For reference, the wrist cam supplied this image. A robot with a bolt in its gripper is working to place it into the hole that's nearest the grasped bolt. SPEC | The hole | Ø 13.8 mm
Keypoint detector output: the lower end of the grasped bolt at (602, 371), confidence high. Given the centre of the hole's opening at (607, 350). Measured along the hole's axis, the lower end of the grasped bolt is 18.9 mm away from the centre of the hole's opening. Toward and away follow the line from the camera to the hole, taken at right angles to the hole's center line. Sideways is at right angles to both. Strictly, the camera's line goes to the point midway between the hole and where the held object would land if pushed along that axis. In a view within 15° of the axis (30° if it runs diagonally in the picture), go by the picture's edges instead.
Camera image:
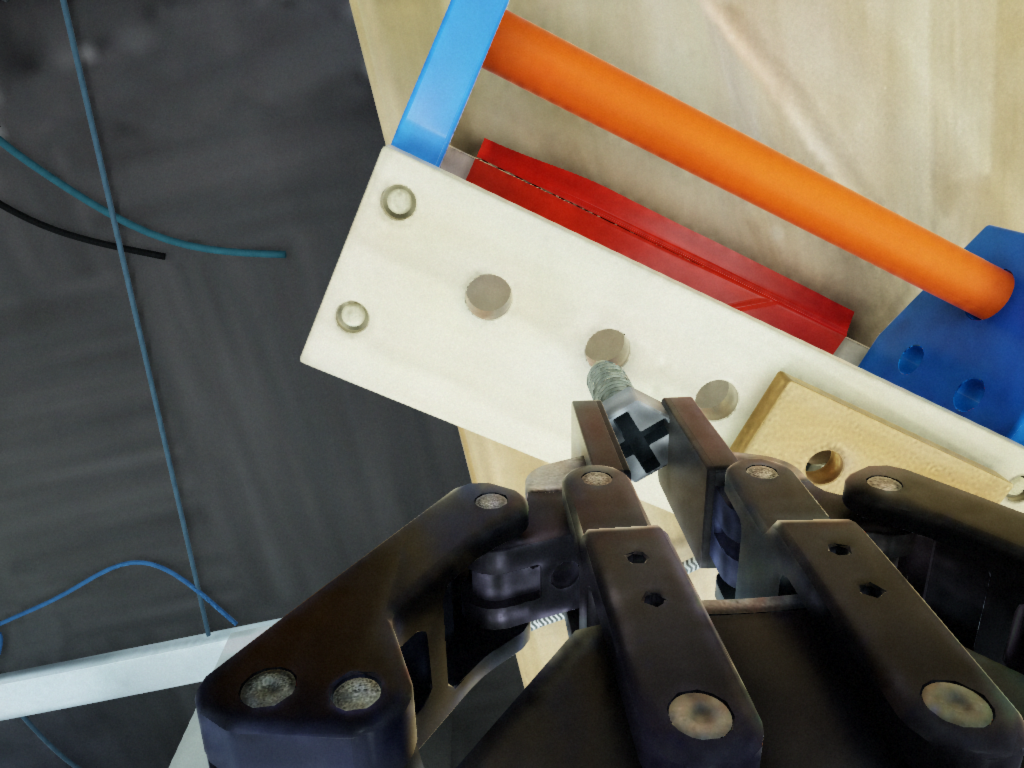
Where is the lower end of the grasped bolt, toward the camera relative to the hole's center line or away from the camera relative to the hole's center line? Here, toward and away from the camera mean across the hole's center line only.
Toward

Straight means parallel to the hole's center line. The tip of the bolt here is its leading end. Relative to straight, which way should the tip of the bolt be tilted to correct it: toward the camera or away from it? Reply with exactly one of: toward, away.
toward

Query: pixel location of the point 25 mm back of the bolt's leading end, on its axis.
(617, 401)

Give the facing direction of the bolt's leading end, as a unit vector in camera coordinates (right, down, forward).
[-0.03, -0.32, 0.95]

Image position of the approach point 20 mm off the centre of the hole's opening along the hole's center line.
(619, 373)

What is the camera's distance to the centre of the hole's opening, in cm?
23.3 cm

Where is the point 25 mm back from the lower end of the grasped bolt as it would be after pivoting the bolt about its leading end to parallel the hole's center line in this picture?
(617, 405)

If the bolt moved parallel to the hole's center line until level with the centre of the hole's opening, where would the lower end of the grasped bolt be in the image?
(592, 350)
